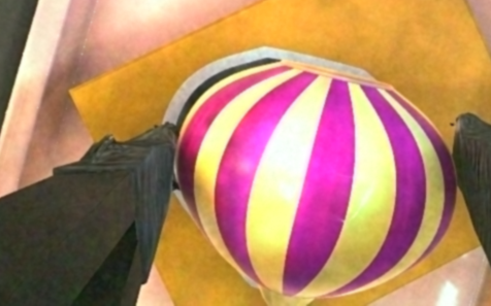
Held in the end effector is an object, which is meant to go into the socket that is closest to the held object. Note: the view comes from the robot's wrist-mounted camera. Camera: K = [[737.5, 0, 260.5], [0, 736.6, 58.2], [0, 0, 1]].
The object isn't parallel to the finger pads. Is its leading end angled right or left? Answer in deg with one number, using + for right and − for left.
0

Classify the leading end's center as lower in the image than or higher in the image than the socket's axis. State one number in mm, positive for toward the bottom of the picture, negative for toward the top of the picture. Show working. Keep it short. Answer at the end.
Leading end at (312, 173), socket at (292, 157)
Gap along the axis ≈ 25.5 mm
Pushed straight in, it lands at (294, 156)
Its miss has a component of 1.3 px toward the top of the picture
Scale that way ≈ 4.15 px/mm
Offset = 1.3 / 4.15 = 0.3 mm
Final answer: -0.3

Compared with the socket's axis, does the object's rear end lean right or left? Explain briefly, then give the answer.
Leading end at (312, 173)
30 mm back along its center line: (323, 210)
If it were straight, that would be at (343, 202)
The difference has a component of 20.4 px left
At about 5.94 px/mm, that's 20.4 / 5.94 = 3.4 mm
Its rear end leans asin(3.4 / 30) = 7° that way, so its leading end points right
Final answer: left

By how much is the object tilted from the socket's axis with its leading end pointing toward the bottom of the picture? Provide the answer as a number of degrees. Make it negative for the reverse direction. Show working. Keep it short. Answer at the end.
Leading end at (312, 173)
30 mm back along its center line: (323, 210)
If it were straight, that would be at (343, 202)
The difference has a component of 7.9 px toward the bottom of the picture
At about 6.02 px/mm, that's 7.9 / 6.02 = 1.3 mm
Its rear end leans asin(1.3 / 30) = 2° that way, so its leading end points toward the top of the picture
Final answer: -2

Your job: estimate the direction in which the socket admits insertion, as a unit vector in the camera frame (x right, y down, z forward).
[-0.10, -0.01, 0.99]

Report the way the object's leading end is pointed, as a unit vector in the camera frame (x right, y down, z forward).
[0.01, -0.05, 1.00]

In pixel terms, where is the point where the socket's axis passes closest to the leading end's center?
(310, 175)
